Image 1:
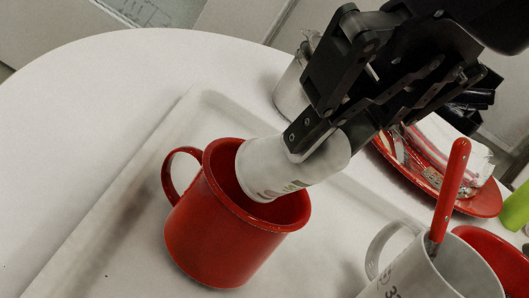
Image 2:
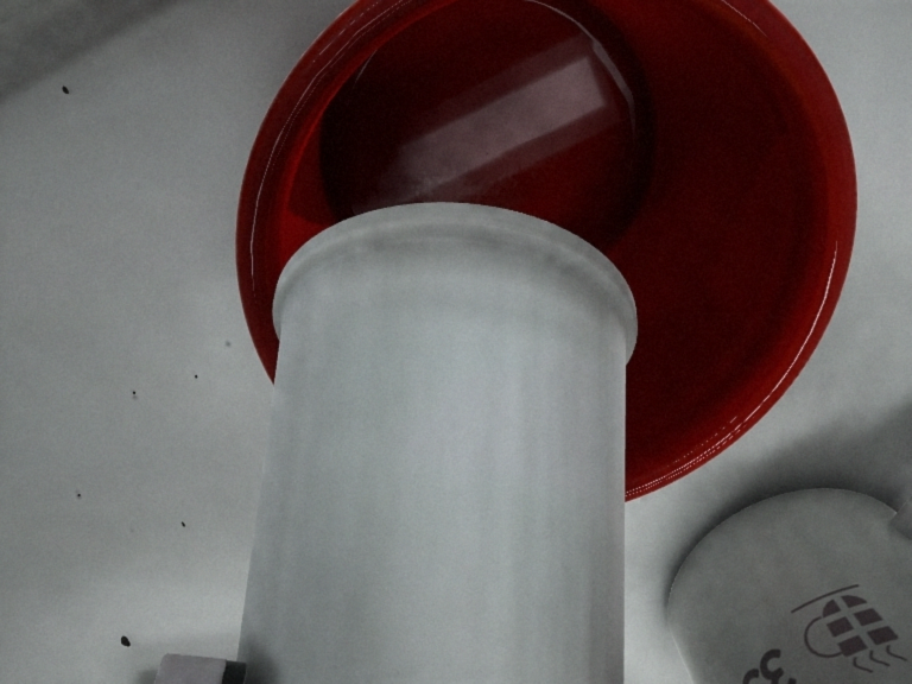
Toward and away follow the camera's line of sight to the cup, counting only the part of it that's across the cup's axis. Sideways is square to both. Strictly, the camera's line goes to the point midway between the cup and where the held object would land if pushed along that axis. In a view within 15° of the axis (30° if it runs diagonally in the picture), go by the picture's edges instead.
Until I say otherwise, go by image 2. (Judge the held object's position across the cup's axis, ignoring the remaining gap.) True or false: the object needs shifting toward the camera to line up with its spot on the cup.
False

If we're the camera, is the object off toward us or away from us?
toward us

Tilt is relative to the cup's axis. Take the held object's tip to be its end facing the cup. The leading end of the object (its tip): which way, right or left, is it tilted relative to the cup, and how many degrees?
Right, 17°

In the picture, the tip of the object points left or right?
right

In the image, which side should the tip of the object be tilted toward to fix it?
Left

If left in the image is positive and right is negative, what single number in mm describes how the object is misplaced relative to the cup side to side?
+15 mm

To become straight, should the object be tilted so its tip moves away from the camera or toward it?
It should be tilted so its tip moves away from the camera.

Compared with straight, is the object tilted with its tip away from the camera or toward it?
It's tilted with its tip toward the camera.
